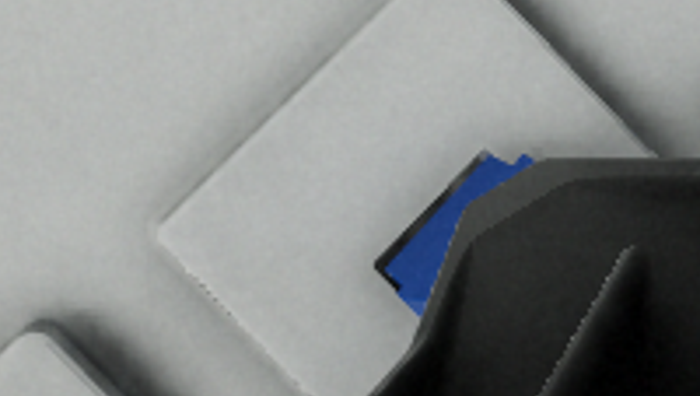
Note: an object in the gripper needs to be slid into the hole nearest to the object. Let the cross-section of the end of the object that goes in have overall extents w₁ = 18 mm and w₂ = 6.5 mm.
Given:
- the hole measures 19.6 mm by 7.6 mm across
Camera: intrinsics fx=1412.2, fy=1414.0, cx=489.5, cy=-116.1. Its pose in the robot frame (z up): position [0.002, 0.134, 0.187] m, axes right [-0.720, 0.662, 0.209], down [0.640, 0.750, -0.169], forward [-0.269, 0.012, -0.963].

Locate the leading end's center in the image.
(455, 228)

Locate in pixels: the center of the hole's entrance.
(451, 228)

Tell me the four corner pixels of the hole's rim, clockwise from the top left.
(485, 147), (528, 191), (415, 311), (371, 265)

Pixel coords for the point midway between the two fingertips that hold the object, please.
(542, 218)

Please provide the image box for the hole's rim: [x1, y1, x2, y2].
[371, 147, 528, 311]

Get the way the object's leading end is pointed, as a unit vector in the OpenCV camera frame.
[-0.39, -0.03, 0.92]

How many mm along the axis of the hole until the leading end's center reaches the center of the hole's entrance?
Unclear when looking along the axis: probably 0 to 7 mm. A side view would help.

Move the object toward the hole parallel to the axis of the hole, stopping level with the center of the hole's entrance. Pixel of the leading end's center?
(449, 226)

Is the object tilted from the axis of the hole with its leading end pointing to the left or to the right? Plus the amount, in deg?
Hard to tell from this view: somewhere between 22° left and 6° right. A closer look or another angle would help.

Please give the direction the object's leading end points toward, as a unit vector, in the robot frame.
[0.02, -0.27, -0.96]

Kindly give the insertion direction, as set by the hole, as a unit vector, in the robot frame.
[0.00, 0.00, -1.00]

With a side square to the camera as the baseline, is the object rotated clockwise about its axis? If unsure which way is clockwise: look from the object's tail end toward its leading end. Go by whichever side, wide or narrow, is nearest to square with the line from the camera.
Yes

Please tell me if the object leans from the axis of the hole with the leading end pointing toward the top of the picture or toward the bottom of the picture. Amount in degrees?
Unclear from this view: probably between 36° up and 7° up. A closer look or another angle would help.

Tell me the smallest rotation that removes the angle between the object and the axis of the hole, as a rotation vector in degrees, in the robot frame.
[16, 1, 0]

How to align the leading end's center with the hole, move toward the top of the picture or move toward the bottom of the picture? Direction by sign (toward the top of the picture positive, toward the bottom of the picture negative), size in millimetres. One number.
-0.2

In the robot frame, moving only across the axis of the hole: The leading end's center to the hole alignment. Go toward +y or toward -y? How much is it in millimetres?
0.3 mm +y

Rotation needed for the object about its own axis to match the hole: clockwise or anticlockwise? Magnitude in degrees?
1° clockwise
